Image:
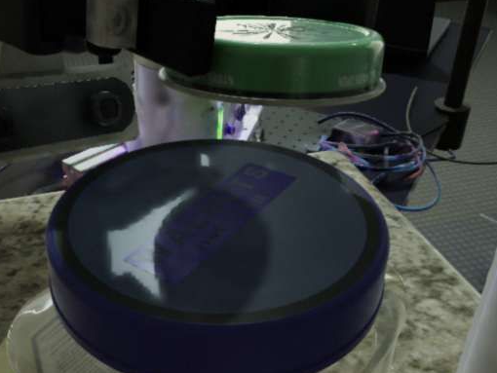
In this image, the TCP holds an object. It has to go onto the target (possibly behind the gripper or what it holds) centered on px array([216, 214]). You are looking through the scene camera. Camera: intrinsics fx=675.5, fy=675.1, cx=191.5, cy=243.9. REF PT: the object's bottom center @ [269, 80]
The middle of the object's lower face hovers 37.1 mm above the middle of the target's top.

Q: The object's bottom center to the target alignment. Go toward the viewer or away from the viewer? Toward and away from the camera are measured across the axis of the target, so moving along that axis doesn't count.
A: Toward
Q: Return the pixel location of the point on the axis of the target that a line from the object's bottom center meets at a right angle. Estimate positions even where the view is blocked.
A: [218, 112]
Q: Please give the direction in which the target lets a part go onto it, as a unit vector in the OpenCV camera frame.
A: [0.01, 0.81, 0.59]
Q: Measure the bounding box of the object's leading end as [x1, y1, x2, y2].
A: [158, 60, 384, 107]
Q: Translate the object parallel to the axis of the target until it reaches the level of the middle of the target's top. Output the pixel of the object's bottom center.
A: [263, 176]
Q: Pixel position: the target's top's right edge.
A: [387, 221]
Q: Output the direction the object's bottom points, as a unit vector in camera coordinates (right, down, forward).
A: [-0.03, 0.91, 0.42]
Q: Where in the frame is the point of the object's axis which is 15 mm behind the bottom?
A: [273, 33]
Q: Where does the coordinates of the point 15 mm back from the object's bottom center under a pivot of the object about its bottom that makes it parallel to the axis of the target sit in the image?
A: [272, 35]
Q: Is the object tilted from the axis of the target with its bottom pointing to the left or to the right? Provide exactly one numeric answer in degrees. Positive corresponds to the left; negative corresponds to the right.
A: 1
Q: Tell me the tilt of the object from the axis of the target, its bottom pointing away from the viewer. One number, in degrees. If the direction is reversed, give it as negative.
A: -11
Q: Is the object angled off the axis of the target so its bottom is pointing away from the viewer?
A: No
